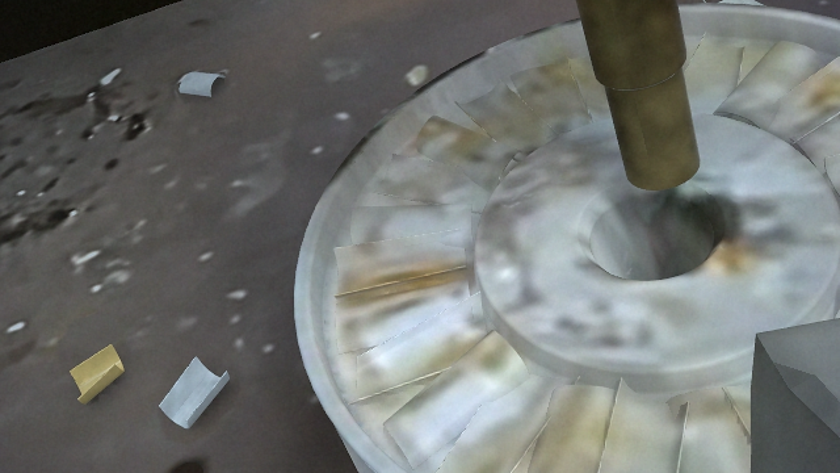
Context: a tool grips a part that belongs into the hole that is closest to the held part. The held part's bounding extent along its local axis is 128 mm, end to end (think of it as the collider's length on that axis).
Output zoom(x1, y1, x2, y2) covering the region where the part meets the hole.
zoom(460, 0, 840, 380)
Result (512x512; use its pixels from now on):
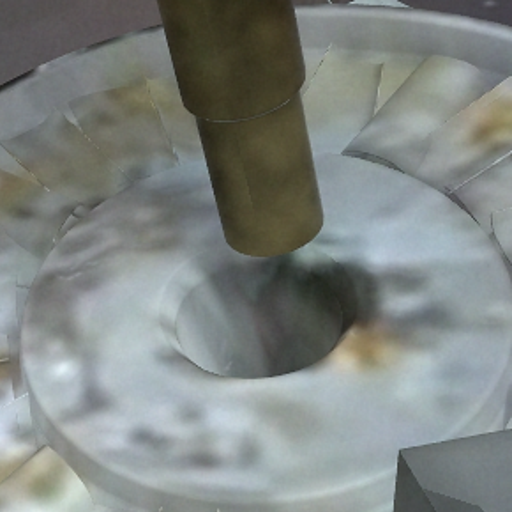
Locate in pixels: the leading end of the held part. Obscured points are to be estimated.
(273, 227)
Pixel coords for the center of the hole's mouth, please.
(255, 304)
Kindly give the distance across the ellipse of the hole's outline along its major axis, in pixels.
194 px
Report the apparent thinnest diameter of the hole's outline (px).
136 px
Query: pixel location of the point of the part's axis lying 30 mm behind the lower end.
(230, 28)
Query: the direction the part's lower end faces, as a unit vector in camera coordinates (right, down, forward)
[0.31, 0.76, 0.57]
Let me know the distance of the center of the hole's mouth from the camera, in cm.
18.6 cm
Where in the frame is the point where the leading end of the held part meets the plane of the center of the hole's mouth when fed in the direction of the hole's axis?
(276, 262)
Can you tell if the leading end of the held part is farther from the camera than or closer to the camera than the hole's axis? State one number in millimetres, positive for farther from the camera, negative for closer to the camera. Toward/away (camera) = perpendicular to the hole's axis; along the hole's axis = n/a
8
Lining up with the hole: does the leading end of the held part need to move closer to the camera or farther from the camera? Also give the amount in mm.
closer, 8 mm
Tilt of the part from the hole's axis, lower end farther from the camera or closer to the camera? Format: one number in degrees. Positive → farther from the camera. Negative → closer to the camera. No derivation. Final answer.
-7
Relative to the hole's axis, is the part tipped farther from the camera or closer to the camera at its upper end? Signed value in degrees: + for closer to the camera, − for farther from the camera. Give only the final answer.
-7
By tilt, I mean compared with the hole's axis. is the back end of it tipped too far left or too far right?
left
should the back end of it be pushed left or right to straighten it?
right
